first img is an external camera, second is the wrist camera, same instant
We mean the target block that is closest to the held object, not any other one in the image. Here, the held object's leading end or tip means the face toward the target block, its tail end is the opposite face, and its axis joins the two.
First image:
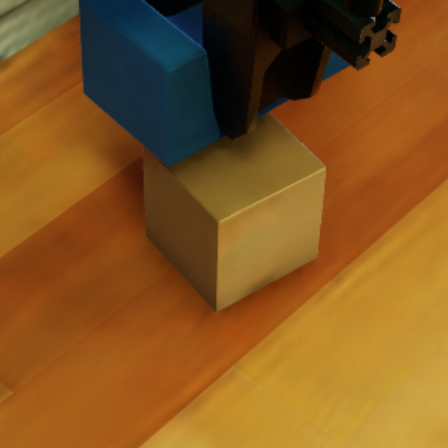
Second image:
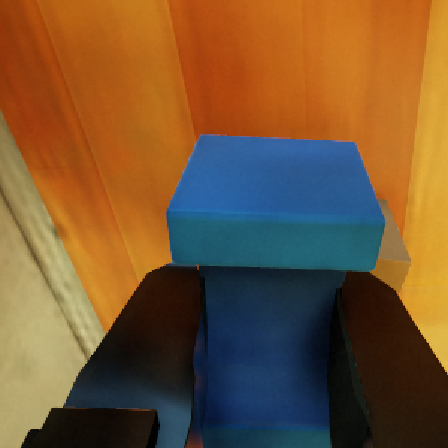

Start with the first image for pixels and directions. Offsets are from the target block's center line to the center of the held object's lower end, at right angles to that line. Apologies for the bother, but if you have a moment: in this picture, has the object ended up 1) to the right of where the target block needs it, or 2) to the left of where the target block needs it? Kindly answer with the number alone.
2
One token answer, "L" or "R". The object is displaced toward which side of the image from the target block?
L
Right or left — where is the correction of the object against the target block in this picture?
Right
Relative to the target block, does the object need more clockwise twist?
Yes.
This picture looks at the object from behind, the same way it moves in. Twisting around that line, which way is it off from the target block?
Counterclockwise.
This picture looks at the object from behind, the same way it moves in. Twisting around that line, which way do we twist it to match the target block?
Clockwise.
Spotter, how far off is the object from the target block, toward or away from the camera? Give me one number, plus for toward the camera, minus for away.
-22.4 mm
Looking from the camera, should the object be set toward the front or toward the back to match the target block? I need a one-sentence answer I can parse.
It should be set toward the front.
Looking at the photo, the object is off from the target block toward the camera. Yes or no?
No
